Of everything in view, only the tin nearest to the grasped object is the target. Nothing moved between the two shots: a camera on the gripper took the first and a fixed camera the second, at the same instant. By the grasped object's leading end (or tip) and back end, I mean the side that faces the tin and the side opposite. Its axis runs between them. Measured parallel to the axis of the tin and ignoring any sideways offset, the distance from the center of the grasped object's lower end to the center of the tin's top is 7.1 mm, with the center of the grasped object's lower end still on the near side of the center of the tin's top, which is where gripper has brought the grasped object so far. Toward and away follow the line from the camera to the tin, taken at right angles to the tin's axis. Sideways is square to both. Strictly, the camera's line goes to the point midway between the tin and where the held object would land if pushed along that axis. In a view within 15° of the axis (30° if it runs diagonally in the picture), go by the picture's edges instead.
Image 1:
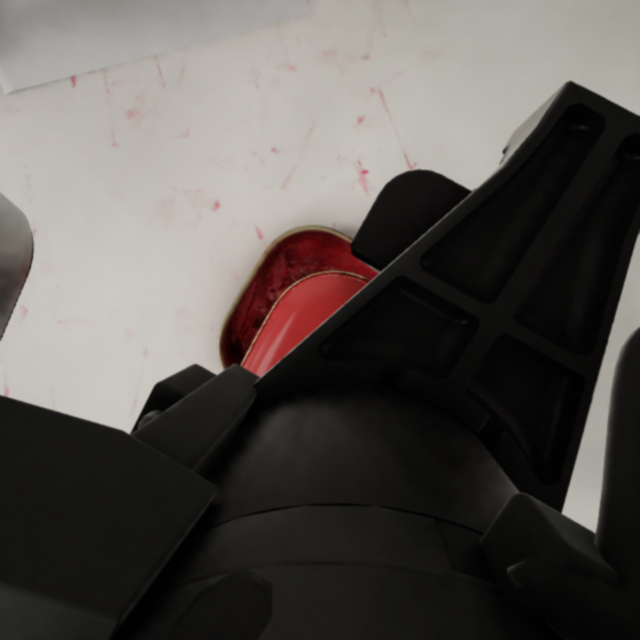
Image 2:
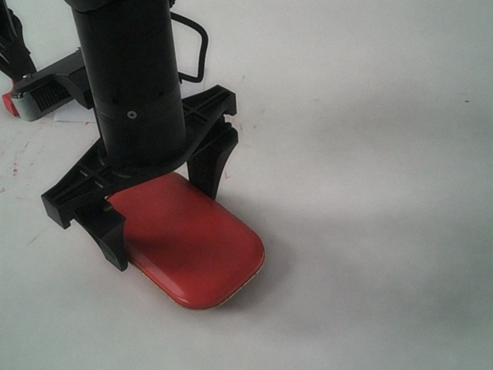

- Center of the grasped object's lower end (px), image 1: [400, 419]
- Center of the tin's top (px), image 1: [374, 367]
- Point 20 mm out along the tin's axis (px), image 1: [380, 379]
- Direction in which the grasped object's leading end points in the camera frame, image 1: [0.02, -0.17, 0.99]
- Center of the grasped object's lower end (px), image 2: [179, 237]
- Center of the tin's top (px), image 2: [176, 222]
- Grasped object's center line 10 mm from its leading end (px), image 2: [178, 229]
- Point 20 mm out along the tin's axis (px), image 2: [174, 205]
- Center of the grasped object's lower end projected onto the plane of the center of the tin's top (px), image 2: [180, 243]
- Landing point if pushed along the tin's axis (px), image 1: [397, 413]
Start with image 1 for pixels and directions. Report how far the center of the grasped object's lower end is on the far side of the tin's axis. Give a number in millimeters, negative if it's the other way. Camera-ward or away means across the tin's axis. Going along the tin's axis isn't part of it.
22
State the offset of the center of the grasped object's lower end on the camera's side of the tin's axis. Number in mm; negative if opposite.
-22
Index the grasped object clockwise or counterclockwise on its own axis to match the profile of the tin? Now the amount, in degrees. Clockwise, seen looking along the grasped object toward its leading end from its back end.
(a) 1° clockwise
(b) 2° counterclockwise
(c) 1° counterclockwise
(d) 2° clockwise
d
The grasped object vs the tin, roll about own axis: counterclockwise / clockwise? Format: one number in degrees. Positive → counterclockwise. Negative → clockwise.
2
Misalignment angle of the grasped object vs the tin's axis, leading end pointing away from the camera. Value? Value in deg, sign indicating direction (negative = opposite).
-5
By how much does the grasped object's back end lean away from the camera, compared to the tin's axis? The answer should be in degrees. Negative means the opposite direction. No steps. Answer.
5
